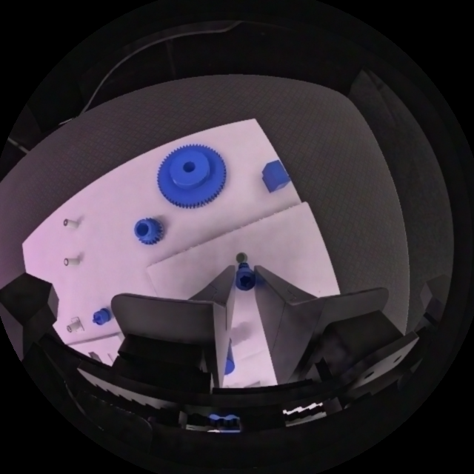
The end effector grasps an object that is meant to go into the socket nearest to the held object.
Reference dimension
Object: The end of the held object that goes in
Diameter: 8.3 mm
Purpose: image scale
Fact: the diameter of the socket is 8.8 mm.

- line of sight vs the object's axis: 19°
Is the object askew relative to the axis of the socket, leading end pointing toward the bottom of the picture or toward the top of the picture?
up
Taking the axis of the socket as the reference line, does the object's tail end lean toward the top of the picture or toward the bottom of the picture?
down
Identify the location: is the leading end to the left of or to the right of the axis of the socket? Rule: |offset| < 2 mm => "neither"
neither
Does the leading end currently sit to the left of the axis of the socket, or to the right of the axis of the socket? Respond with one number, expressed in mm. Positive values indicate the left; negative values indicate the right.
-1
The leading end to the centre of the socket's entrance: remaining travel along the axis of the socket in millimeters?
Can't tell exactly from nearly end-on: probably 0 to 9 mm. A side view would help.
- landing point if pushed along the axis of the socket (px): (242, 266)
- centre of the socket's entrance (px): (241, 258)
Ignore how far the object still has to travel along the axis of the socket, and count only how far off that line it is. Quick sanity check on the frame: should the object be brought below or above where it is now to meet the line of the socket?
Above
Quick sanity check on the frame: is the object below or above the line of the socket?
Below
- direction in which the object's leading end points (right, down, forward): [0.01, -0.15, 0.99]
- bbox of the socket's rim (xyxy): [235, 252, 247, 263]
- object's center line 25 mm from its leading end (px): (244, 279)
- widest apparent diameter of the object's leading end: 11 px
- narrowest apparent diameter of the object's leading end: 10 px
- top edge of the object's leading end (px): (243, 261)
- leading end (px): (243, 267)
